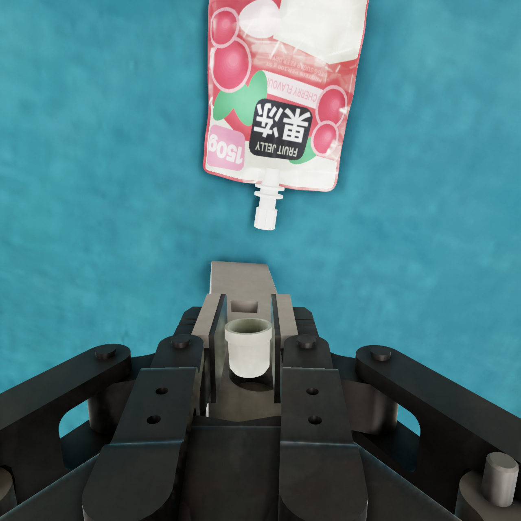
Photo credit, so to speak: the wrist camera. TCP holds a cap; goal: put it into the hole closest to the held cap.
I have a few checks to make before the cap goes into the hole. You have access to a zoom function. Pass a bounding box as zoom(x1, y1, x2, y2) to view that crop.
zoom(160, 300, 300, 440)
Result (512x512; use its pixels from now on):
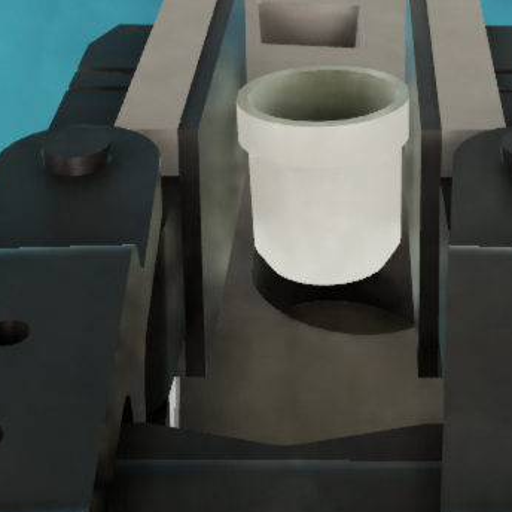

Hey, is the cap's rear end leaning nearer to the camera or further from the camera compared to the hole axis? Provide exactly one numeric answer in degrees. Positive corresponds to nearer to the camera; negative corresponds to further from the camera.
-6

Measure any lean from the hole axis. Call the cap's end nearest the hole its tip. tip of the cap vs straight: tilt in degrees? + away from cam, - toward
-6°

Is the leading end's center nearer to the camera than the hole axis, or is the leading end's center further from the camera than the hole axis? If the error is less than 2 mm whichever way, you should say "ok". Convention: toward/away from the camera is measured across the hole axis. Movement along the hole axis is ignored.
Nearer

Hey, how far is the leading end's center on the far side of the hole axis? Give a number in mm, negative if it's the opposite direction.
-3.9

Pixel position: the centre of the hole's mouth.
(351, 273)

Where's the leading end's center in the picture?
(328, 256)

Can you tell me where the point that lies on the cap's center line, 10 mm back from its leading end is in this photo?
(325, 160)

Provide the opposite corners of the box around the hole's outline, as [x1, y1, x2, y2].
[250, 219, 452, 334]

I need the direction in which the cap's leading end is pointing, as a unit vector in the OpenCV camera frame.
[0.02, 0.98, 0.20]

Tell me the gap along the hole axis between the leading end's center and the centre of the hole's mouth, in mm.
4.0

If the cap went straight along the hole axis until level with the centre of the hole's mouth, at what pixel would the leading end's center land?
(324, 292)

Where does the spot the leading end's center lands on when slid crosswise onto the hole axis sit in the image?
(355, 238)
